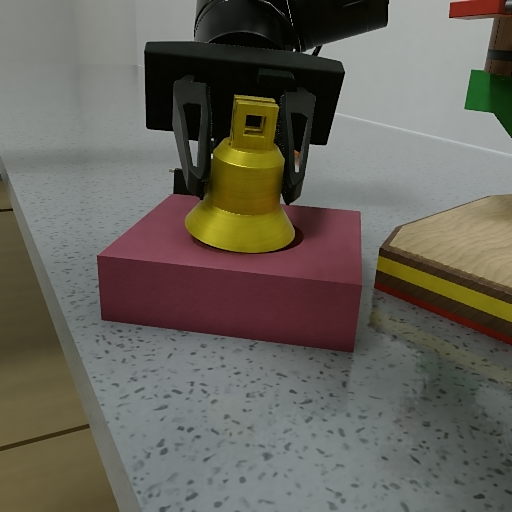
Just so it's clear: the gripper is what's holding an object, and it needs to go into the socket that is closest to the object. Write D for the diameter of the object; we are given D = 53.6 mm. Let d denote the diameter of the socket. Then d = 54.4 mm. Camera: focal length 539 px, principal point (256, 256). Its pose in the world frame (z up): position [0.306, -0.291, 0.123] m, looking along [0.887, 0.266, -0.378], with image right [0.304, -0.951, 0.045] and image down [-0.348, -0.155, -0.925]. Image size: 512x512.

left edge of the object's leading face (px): (185, 219)
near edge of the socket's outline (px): (248, 253)
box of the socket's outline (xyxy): [193, 215, 304, 253]
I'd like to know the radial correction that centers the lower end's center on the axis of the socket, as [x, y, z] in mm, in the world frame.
[4.2, -3.2, 0.0]
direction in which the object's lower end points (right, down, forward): [-0.13, 0.87, 0.48]
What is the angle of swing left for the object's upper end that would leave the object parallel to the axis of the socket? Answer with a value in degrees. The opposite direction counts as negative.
5
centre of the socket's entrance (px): (248, 233)
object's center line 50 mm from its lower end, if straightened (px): (244, 120)
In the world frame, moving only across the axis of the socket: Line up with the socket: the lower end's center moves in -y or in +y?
-y
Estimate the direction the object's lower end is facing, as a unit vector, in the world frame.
[0.09, 0.11, -0.99]
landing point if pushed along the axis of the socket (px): (240, 234)
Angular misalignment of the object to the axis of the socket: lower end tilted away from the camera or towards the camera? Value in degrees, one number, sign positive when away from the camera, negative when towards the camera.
7
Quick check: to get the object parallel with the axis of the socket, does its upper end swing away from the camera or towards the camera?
away
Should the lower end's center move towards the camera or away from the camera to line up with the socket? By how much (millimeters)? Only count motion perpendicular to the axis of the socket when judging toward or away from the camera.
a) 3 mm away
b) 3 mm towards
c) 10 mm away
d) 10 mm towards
a
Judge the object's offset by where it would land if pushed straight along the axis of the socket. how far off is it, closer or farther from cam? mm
closer, 3 mm
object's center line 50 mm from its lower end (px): (253, 124)
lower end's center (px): (240, 225)
